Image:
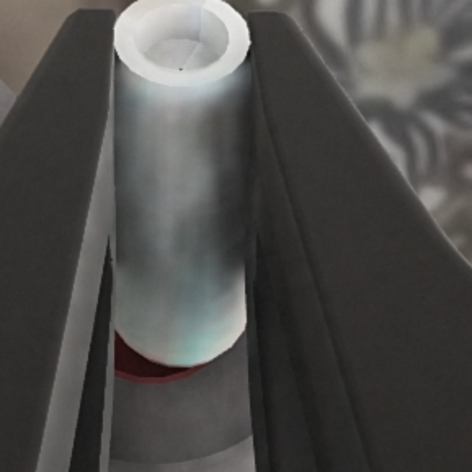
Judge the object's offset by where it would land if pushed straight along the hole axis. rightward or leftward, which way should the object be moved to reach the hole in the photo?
leftward
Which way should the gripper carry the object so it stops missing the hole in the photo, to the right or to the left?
It should carry it to the left.
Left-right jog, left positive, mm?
2.1 mm
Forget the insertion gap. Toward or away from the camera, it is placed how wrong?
Too much toward the camera
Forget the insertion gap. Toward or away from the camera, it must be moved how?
Away from the camera
